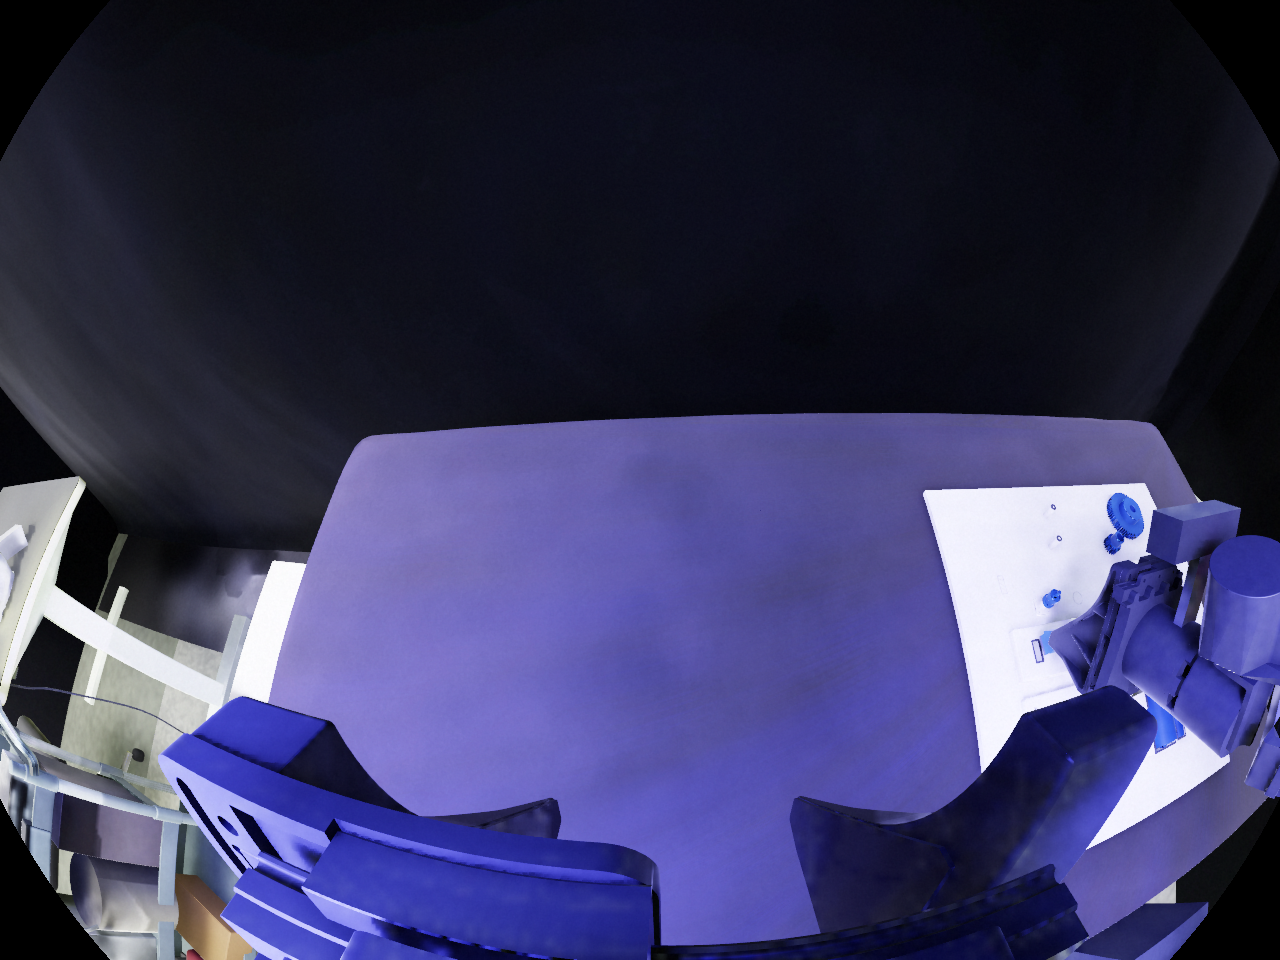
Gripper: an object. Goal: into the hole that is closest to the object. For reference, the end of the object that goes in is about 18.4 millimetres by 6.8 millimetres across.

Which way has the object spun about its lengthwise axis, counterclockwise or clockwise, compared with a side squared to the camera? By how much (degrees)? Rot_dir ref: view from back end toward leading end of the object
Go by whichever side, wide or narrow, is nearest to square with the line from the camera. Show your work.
Across its leading end, its midline runs from (1041, 635) to (1046, 654)
Square to the camera, that would run from (1040, 636) to (1048, 654)
So it's rolled about 11° clockwise
Final answer: 11° clockwise
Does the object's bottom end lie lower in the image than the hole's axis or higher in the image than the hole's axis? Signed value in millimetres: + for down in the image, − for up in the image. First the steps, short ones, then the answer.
Leading end at (1044, 645), hole at (1037, 650)
Gap along the axis ≈ 13.0 mm
Pushed straight in, it lands at (1036, 650)
Its miss has a component of 1.3 px up in the image
Scale that way ≈ 1.04 px/mm
Offset = 1.3 / 1.04 = 1.2 mm
Final answer: -1.2
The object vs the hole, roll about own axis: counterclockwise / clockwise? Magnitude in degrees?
3° counterclockwise
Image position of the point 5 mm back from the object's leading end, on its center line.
(1047, 643)
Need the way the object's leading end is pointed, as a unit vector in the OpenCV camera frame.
[0.08, 0.59, 0.80]
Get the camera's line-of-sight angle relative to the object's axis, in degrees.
43
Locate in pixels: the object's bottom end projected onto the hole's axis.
(1045, 646)
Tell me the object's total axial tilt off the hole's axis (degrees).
1
